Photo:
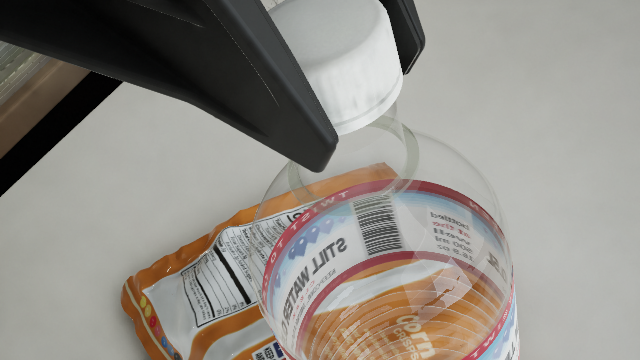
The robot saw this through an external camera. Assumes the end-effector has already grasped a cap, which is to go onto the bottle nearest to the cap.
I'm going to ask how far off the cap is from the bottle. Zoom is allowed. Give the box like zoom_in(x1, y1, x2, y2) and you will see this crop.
zoom_in(190, 0, 480, 290)
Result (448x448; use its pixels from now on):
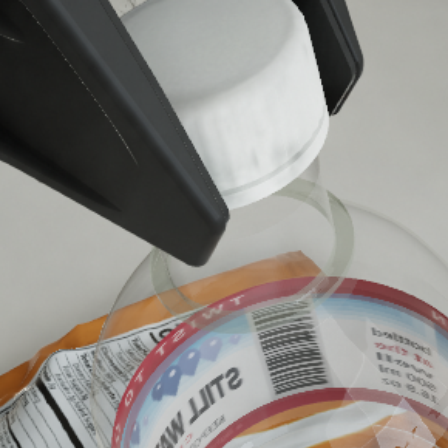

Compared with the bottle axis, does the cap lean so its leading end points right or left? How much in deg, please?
right, 0.8 deg

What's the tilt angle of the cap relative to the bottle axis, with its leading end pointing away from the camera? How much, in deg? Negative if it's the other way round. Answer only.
-1.5

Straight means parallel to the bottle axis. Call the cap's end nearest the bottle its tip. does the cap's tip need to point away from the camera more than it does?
yes

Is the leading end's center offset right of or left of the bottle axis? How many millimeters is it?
0 mm

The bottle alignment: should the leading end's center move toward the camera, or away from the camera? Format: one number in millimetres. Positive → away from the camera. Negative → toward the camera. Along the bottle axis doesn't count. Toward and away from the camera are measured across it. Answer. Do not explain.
0
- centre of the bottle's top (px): [249, 245]
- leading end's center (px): [219, 136]
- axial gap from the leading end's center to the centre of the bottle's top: 21 mm
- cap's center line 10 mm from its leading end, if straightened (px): [201, 75]
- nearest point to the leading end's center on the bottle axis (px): [216, 135]
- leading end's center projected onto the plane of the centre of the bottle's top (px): [252, 247]
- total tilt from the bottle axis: 1.7 deg
